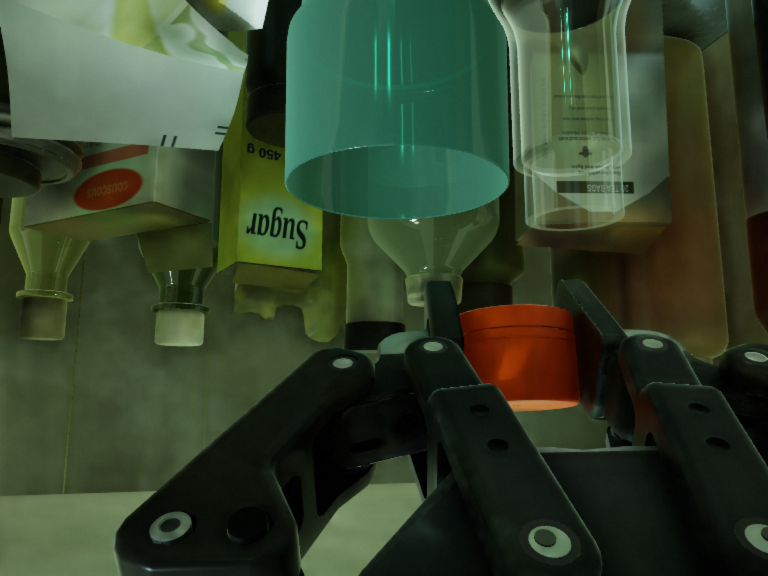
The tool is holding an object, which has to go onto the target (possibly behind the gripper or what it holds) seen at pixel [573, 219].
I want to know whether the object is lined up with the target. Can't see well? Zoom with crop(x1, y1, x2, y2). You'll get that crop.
crop(280, 110, 650, 480)
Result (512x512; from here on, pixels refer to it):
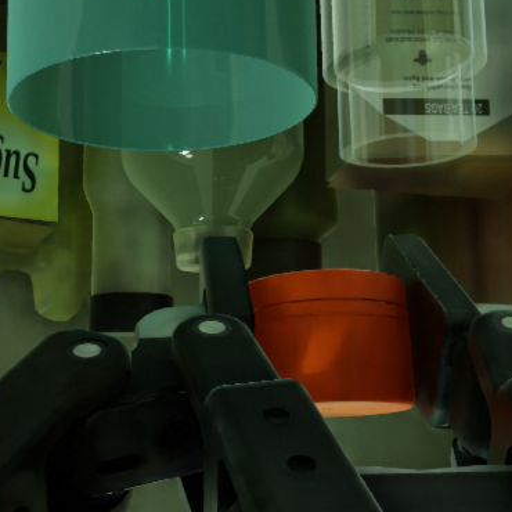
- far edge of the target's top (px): (404, 167)
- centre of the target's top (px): (406, 151)
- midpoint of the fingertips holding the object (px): (306, 280)

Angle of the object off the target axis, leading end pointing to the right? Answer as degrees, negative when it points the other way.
-2.6

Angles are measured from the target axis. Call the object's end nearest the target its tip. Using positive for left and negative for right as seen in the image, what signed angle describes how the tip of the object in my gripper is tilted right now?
2.6°

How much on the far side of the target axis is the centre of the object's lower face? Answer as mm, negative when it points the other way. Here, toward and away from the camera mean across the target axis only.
-8.4

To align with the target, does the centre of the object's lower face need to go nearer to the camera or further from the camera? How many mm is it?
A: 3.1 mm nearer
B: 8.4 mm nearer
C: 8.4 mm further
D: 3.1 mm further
C
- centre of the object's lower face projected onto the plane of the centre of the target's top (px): (313, 145)
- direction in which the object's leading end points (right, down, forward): [-0.01, -0.96, 0.28]
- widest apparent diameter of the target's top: 136 px
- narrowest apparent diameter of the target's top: 34 px
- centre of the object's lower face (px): (317, 289)

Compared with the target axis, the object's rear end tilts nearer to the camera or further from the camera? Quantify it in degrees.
6.9° nearer
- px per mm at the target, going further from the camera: 1.3

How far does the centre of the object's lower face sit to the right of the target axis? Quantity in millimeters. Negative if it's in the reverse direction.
-17.6

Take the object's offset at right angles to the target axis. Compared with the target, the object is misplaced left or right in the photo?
Left
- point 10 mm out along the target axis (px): (409, 200)
